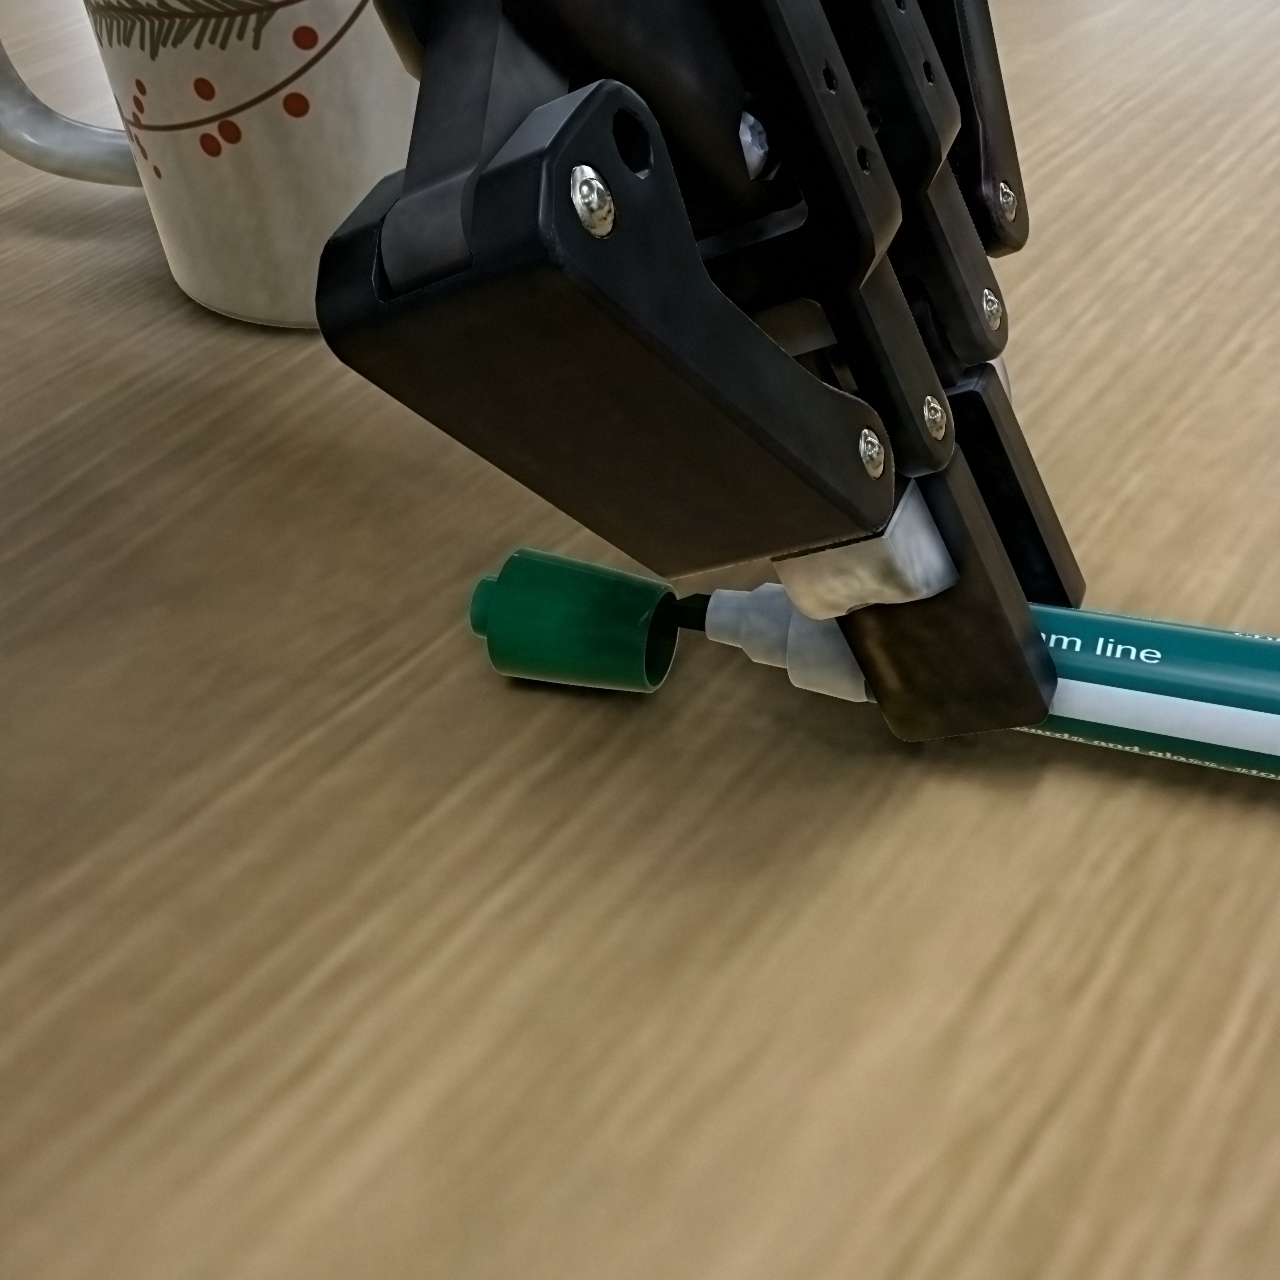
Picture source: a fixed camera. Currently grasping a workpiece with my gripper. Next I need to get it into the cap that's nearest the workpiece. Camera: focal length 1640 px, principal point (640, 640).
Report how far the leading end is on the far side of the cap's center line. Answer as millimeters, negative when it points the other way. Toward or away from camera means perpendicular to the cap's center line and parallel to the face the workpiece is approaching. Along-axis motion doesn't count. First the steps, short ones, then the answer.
Leading end at (671, 610), cap at (662, 639)
Gap along the axis ≈ 0.2 mm
Pushed straight in, it lands at (670, 610)
Its miss has a component of 3.4 px further from the camera
Scale that way ≈ 2.13 px/mm
Offset = 3.4 / 2.13 = 1.6 mm
So: 1.6

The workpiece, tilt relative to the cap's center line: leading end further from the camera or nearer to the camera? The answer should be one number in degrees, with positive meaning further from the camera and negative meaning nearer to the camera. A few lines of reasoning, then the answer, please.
Leading end at (671, 610)
50 mm back along its center line: (1025, 670)
If it were straight, that would be at (1025, 674)
The difference has a component of 0.7 px nearer to the camera
At about 0.71 px/mm, that's 0.7 / 0.71 = 1.0 mm
Its tail end leans asin(1.0 / 50) = 1° that way, so its leading end points further from the camera
So: 1
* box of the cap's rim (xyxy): [644, 591, 678, 686]
